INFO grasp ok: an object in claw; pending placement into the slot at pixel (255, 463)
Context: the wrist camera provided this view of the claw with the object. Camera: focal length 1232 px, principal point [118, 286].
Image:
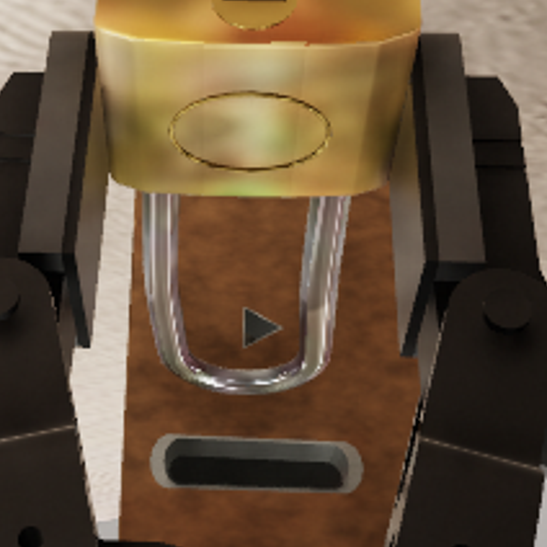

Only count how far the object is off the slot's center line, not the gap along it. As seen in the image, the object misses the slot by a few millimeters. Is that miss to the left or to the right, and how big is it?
To the left, 3.4 mm
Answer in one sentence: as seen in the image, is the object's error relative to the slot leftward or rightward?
Its error is leftward.
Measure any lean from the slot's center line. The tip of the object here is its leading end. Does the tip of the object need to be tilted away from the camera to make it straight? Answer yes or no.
yes
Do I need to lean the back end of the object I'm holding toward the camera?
Yes.
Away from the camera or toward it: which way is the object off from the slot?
away
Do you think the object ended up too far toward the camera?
No
